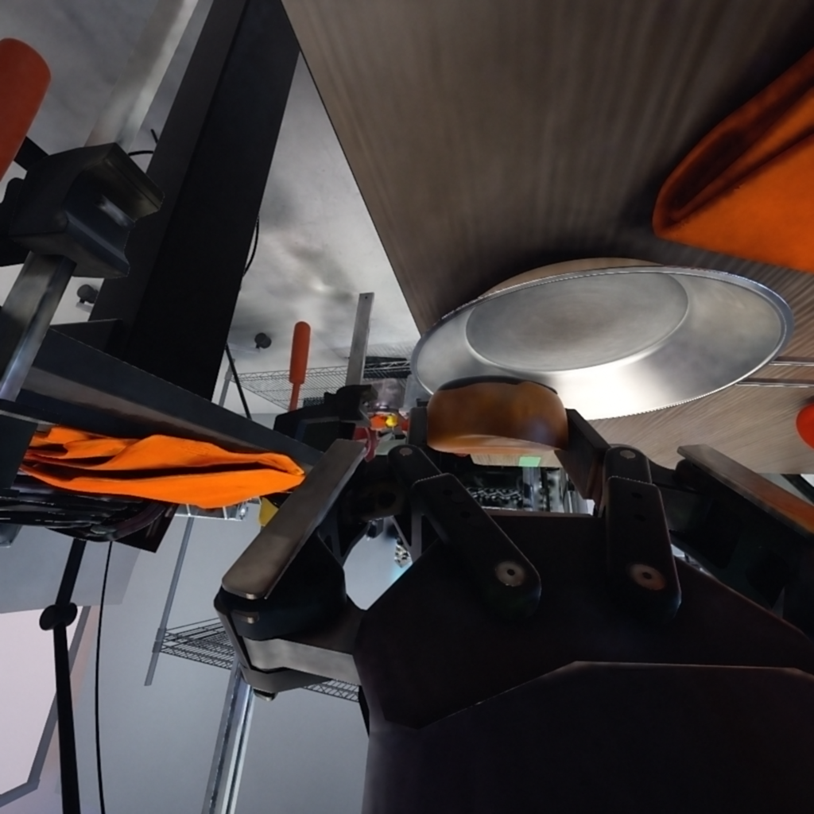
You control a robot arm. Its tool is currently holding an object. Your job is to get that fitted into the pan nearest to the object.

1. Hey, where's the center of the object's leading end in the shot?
[494, 386]

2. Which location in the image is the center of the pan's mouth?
[568, 374]

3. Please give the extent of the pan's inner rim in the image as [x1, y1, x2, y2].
[417, 275, 779, 419]

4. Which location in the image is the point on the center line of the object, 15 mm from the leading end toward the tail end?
[494, 419]

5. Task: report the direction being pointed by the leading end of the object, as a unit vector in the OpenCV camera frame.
[0.06, -0.98, 0.19]

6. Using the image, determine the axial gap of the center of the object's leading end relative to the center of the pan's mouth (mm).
4.9

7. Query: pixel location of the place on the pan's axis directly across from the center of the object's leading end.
[568, 385]

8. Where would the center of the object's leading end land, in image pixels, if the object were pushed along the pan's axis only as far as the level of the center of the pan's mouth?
[494, 376]

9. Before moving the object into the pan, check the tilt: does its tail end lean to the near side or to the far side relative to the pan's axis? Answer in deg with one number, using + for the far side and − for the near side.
+7
